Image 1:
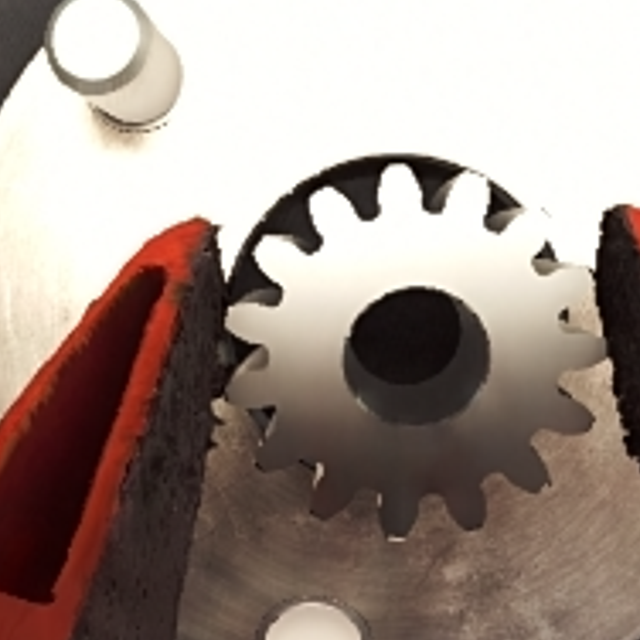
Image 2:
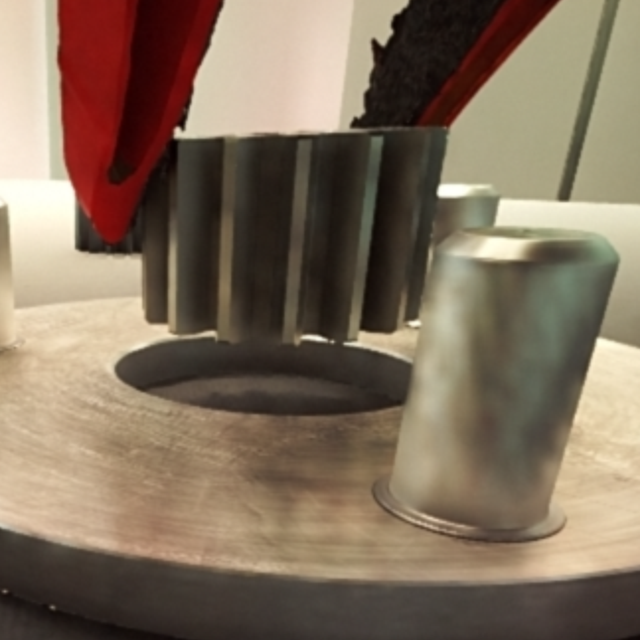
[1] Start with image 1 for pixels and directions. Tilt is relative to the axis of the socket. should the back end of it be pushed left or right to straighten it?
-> right
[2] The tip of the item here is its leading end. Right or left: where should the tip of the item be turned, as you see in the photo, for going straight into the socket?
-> left
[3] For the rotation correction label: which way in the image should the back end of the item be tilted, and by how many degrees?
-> Right, 2°
